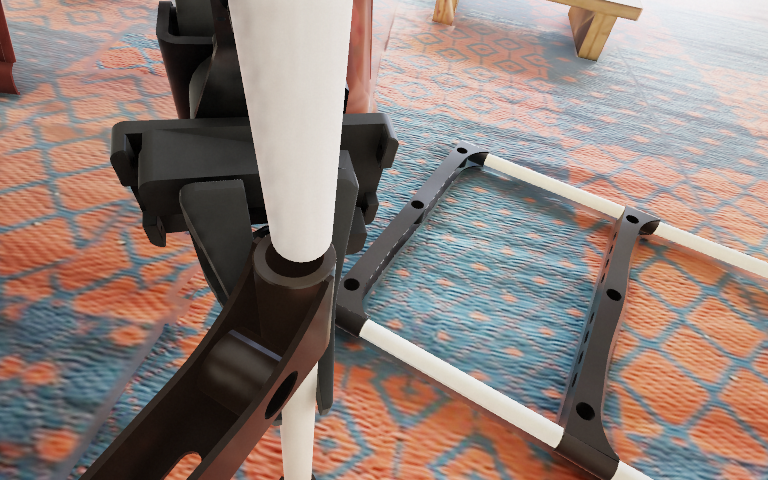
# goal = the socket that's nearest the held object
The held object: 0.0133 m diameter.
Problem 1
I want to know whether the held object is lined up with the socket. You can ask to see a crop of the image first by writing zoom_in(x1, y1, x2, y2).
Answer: zoom_in(170, 50, 520, 400)
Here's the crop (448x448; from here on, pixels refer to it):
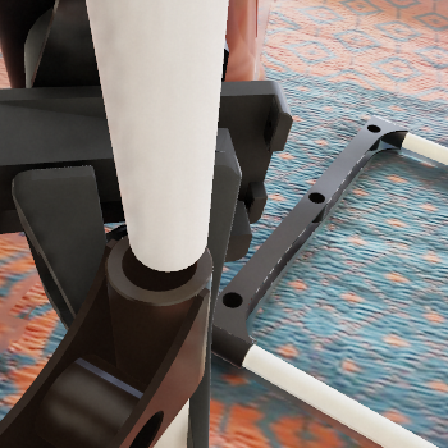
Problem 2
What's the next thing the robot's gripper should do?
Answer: Swing the held object's back end 17 degrees further from the camera, pivoting on its lower end. Shift the held object 1.5 mm to the left. Then push it straight in.
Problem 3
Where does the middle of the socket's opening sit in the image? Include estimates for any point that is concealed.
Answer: (160, 262)
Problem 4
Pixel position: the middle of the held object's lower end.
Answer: (168, 236)
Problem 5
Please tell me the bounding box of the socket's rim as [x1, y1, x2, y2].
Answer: [121, 236, 197, 291]
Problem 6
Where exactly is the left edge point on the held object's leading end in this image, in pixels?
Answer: (129, 236)
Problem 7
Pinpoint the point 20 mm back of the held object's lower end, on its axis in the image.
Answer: (166, 173)
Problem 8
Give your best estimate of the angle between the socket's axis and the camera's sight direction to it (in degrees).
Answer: 42 degrees
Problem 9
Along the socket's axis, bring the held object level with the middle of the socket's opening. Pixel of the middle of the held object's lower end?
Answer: (168, 264)
